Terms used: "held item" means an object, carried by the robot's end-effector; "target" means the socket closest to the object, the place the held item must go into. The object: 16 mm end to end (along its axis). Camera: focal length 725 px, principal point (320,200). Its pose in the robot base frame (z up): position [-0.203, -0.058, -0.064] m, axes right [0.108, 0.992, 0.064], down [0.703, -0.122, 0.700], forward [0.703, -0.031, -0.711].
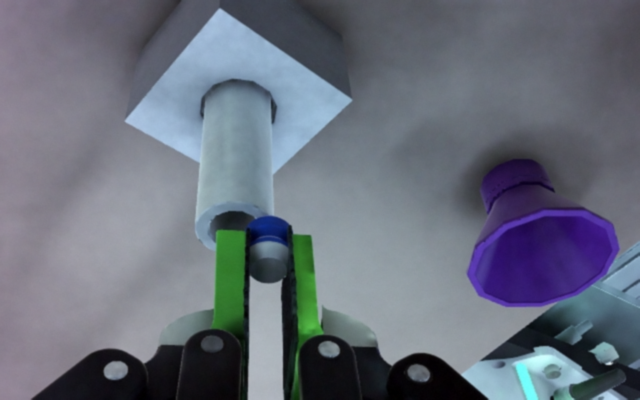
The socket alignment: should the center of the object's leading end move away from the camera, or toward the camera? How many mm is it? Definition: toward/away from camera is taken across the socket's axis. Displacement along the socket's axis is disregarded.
Away, 5 mm

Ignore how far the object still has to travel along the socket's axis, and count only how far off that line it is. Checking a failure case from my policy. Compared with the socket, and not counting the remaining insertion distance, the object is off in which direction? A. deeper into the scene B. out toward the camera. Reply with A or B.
B

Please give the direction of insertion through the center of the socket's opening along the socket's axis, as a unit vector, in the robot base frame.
[0.00, 0.00, -1.00]

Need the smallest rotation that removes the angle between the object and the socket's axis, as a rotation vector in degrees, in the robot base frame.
[-1, 4, 0]

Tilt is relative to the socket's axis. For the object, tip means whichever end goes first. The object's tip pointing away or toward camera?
away

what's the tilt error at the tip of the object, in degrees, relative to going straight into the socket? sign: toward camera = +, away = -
-4°

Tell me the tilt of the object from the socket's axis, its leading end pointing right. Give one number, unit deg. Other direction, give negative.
1

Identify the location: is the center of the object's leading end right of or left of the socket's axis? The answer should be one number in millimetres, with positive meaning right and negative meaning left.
9

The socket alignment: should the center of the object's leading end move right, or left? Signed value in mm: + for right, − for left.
-9

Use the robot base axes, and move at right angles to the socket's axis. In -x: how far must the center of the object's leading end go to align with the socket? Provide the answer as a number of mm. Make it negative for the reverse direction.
-4
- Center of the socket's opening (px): (234,230)
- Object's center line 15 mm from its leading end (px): (268,267)
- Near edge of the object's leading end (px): (269,212)
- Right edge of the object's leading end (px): (290,228)
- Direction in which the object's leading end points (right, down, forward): [-0.05, -0.64, 0.76]
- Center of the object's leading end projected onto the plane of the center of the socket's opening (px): (268,216)
